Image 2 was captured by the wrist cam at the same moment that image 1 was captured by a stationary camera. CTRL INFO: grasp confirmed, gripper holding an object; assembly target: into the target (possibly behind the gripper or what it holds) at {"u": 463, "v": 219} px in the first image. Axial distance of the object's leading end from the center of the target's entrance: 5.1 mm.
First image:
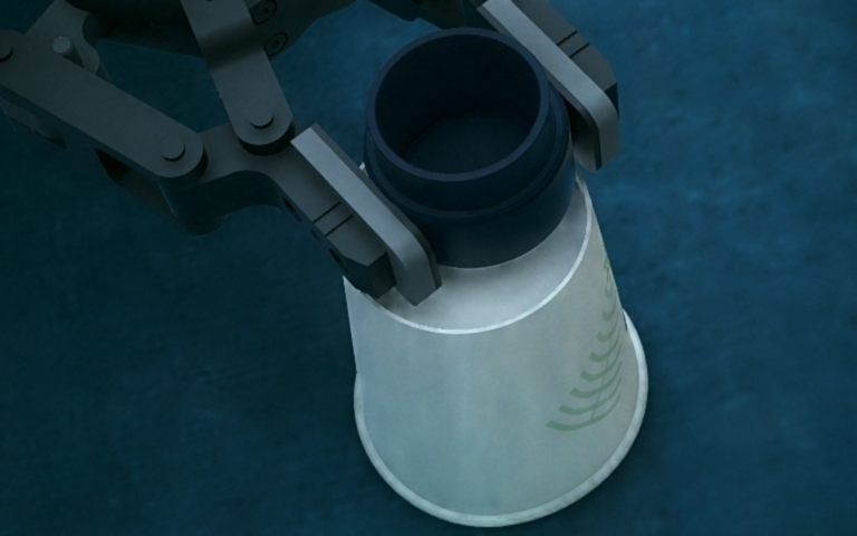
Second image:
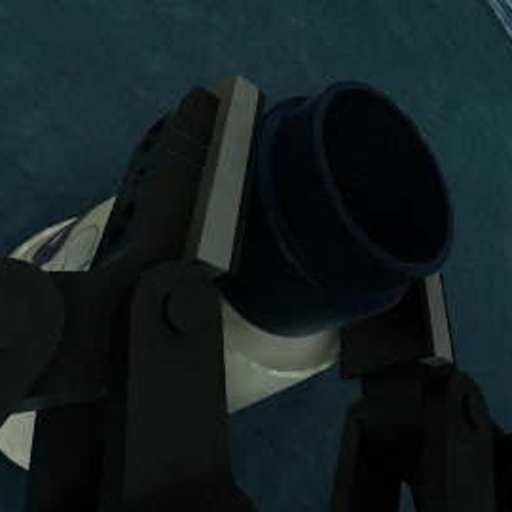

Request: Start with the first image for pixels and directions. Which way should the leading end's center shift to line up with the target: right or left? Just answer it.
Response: Left

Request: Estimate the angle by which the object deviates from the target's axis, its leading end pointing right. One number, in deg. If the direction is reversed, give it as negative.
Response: 1

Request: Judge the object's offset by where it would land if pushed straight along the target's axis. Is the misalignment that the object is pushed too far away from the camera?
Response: Yes

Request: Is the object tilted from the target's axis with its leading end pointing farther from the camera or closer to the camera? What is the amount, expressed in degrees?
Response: 1 degree closer
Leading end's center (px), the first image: (476, 185)
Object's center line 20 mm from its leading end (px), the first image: (464, 133)
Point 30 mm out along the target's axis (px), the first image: (446, 142)
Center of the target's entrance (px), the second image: (282, 238)
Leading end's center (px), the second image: (276, 229)
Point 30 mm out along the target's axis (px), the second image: (384, 184)
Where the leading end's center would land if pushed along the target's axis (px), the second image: (261, 237)
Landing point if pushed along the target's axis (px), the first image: (478, 198)

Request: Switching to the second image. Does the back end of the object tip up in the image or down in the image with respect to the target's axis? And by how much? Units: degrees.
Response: 1 degree down

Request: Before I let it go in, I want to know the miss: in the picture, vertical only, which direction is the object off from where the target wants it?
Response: Up
